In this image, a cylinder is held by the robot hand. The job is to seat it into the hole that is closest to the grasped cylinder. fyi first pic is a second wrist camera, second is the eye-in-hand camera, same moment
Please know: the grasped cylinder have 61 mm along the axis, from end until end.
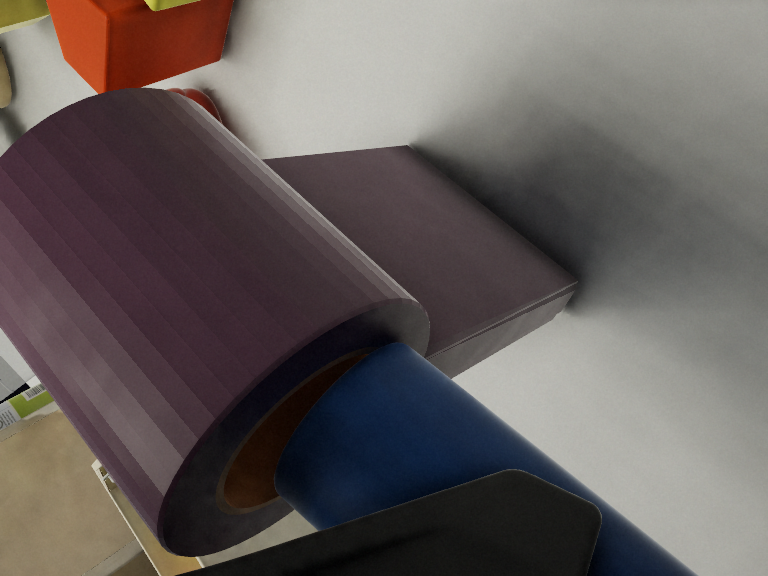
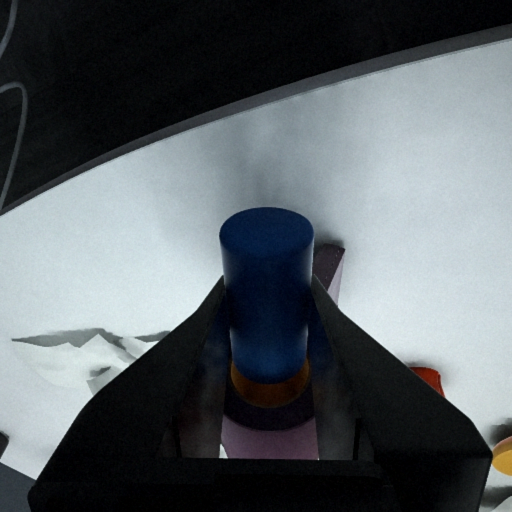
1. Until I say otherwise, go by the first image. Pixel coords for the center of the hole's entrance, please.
[309, 433]
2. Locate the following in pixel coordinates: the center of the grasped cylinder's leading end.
[342, 416]
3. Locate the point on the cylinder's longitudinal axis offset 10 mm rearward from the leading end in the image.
[391, 459]
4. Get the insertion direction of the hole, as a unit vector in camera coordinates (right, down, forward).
[-0.67, -0.62, 0.40]
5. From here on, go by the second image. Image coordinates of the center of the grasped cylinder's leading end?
[269, 354]
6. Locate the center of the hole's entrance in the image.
[269, 367]
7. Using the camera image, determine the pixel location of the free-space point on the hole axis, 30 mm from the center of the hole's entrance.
[267, 320]
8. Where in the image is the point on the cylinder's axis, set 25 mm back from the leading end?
[268, 310]
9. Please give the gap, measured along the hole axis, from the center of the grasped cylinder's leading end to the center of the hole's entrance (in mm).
1.1
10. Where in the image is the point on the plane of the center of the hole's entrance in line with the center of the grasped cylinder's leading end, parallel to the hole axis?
[269, 355]
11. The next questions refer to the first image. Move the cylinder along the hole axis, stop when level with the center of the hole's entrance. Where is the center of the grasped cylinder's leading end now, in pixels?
[337, 411]
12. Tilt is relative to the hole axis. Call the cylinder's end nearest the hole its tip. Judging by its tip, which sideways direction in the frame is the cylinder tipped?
Left
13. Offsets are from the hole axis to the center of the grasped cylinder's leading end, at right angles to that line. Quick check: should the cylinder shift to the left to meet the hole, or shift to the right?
It should shift to the left.
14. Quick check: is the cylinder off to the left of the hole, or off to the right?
It's off to the right.
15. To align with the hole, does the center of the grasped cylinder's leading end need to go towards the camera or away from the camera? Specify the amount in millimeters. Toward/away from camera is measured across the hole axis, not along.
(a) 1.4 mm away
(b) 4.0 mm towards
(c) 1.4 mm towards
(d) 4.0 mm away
c
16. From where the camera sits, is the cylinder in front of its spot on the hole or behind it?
behind
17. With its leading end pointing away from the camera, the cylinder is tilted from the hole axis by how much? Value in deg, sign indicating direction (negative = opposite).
-2.3
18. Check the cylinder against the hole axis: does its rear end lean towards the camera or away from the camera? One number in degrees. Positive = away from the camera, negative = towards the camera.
2.3
